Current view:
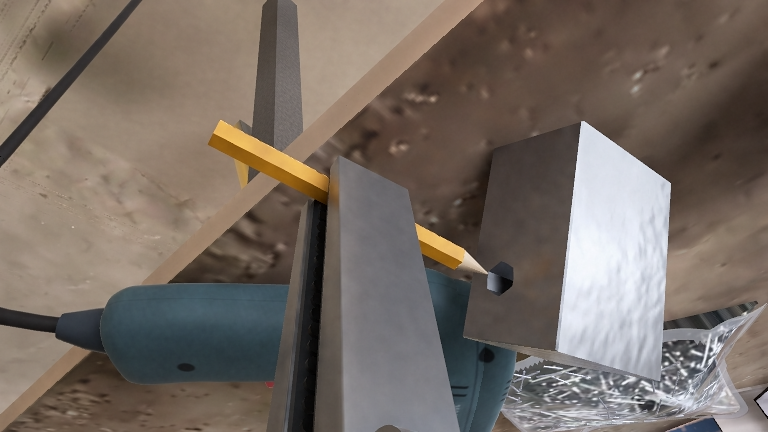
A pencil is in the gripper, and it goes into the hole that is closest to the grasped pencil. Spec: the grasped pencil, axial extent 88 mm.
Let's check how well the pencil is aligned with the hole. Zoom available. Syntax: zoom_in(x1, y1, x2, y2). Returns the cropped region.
zoom_in(420, 210, 550, 340)
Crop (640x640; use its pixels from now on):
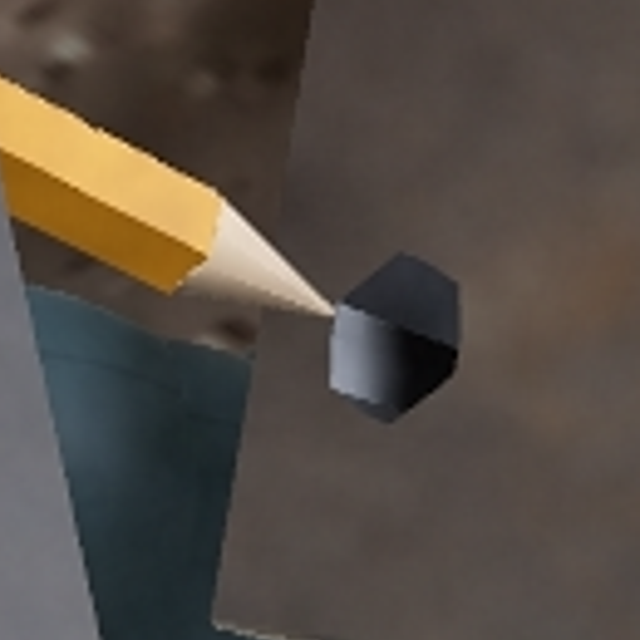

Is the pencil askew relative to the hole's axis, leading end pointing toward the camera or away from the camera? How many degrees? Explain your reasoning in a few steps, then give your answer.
If it were straight, the pencil would be seen about 46° from end-on
It's seen about 55° from end-on
Its tail end leans 55 - 46 = 9° away from the camera, so its leading end points toward the camera
=> 9° toward

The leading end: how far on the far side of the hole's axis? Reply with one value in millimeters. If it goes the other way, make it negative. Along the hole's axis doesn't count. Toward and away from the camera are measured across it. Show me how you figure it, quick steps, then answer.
Leading end at (330, 313), hole at (394, 337)
Gap along the axis ≈ 4.2 mm
Pushed straight in, it lands at (377, 331)
Its miss has a component of 18.4 px away from the camera
Scale that way ≈ 11.61 px/mm
Offset = 18.4 / 11.61 = 1.6 mm
=> +1.6

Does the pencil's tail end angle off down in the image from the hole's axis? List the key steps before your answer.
Leading end at (330, 313)
20 mm back along its center line: (78, 183)
If it were straight, that would be at (92, 223)
The difference has a component of 33.4 px up in the image
At about 16.95 px/mm, that's 33.4 / 16.95 = 2.0 mm
Its tail end leans asin(2.0 / 20) = 6° that way, so its leading end points down in the image
=> no

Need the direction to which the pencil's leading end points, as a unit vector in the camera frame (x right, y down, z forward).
[0.83, 0.43, 0.35]

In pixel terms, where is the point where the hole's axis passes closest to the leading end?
(347, 319)
